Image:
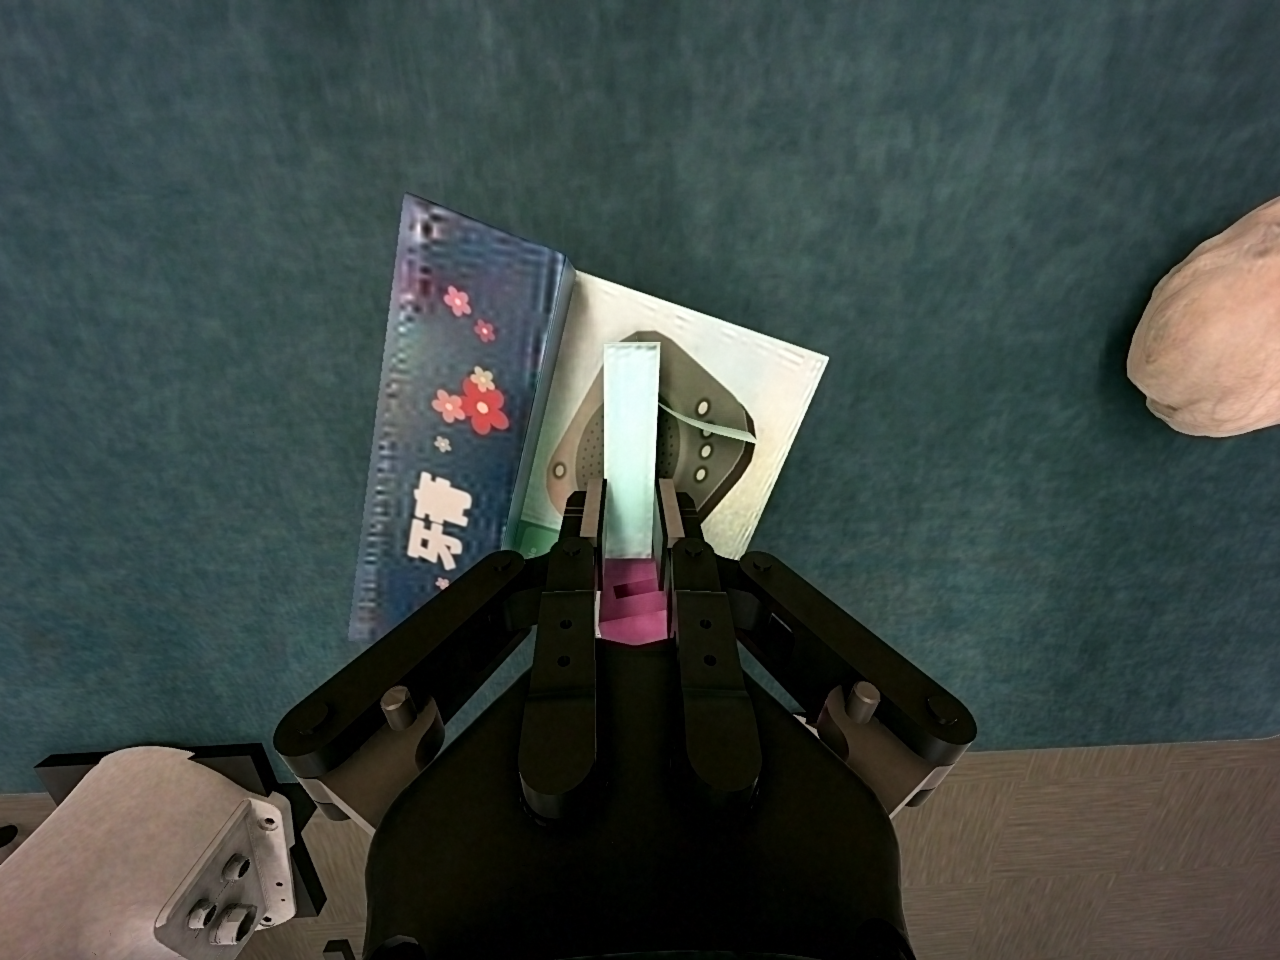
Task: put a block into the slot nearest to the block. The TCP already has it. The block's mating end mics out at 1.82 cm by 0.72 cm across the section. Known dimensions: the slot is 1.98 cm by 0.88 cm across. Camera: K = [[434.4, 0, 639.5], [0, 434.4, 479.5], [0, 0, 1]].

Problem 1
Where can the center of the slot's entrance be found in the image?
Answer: x=639, y=587

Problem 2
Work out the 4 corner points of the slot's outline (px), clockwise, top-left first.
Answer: x=613, y=586, x=665, y=576, x=667, y=589, x=612, y=599

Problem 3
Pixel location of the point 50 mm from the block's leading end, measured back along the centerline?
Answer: x=629, y=430

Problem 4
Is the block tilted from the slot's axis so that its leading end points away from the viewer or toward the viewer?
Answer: Away

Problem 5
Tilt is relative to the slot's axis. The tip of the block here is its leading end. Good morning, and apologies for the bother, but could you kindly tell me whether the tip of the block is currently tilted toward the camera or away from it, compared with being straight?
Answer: Away

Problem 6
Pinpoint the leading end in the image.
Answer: x=628, y=555

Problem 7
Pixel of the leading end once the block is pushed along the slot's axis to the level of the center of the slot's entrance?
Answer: x=631, y=568

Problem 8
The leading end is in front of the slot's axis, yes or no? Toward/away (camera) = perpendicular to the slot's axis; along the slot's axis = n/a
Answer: No

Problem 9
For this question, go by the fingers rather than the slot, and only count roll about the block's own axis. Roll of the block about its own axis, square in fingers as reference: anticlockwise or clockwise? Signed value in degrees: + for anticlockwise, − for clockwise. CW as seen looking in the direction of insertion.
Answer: -5

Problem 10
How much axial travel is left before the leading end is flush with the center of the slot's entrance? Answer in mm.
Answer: 5.9 mm

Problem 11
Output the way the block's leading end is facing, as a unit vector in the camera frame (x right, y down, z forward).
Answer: [-0.02, 0.94, 0.33]

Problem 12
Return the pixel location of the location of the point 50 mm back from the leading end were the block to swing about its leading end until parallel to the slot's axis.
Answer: x=601, y=431
